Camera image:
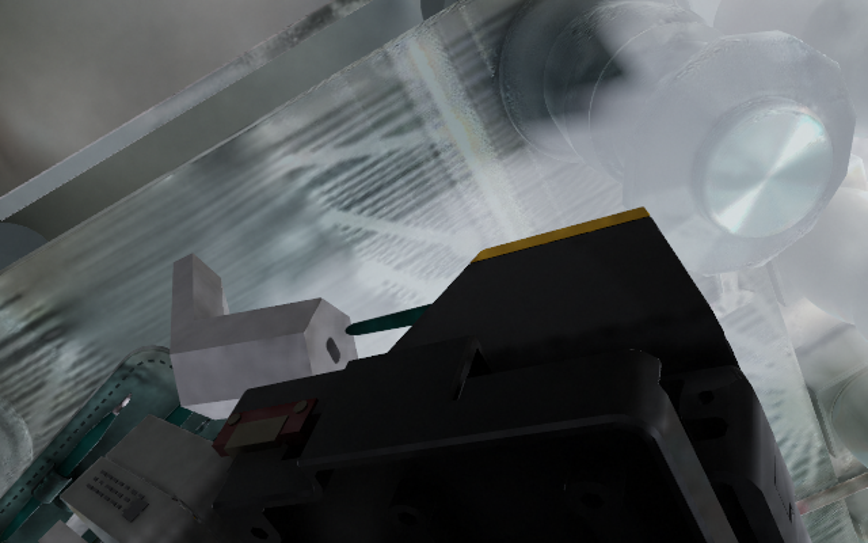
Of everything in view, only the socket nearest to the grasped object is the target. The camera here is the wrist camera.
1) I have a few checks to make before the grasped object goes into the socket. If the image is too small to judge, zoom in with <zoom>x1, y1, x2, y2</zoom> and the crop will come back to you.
<zoom>320, 280, 460, 420</zoom>
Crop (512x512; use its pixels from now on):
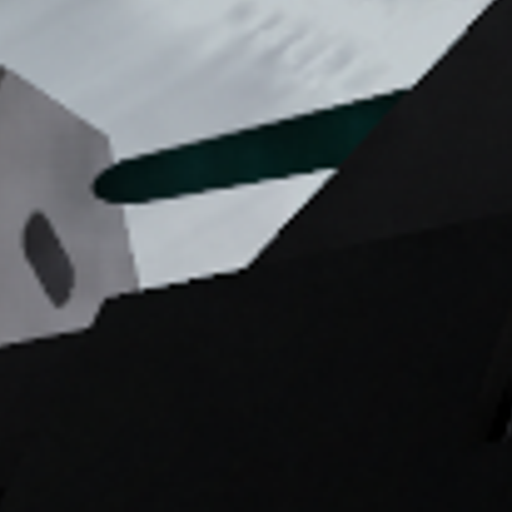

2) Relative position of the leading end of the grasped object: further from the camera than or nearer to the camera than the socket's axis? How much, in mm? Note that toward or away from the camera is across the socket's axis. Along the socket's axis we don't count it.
6.9 mm further

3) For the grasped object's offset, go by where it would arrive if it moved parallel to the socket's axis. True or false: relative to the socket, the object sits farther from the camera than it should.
True

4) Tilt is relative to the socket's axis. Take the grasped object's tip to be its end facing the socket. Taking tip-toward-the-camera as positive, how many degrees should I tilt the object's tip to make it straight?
8.8 degrees

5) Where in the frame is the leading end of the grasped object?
[99, 188]

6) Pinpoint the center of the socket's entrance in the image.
[48, 259]

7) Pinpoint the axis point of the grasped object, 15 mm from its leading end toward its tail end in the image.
[264, 152]

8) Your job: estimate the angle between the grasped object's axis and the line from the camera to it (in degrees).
51.7

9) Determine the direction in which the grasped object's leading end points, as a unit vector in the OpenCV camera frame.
[-0.82, 0.21, 0.53]

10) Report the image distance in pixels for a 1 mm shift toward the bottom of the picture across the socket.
14.2

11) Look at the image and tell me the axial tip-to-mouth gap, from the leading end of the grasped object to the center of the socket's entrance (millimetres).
1.0

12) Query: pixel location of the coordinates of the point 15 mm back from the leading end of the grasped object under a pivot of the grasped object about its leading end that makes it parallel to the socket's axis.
[282, 159]

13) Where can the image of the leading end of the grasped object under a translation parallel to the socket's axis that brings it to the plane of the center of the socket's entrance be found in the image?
[88, 190]

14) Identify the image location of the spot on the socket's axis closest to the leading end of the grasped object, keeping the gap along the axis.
[60, 258]

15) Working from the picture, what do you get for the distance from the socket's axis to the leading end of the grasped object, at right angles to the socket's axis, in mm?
8.2
